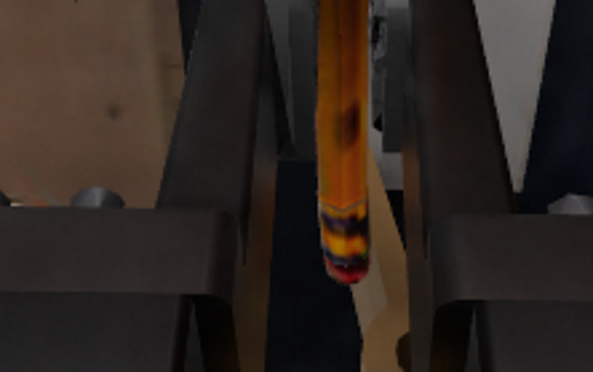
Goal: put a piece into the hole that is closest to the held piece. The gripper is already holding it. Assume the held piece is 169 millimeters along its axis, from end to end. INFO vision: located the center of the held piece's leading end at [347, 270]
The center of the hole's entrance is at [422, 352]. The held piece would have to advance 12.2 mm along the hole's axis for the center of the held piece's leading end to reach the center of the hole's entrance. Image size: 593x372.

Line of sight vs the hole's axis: 28°
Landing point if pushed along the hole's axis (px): [347, 307]
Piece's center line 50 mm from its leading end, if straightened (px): [350, 78]
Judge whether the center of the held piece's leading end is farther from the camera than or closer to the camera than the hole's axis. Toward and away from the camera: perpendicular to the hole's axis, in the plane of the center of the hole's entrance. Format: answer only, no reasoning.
Farther
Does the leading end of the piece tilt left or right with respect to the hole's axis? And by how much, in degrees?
Right, 1°
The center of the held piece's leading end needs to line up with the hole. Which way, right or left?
Right
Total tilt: 1°
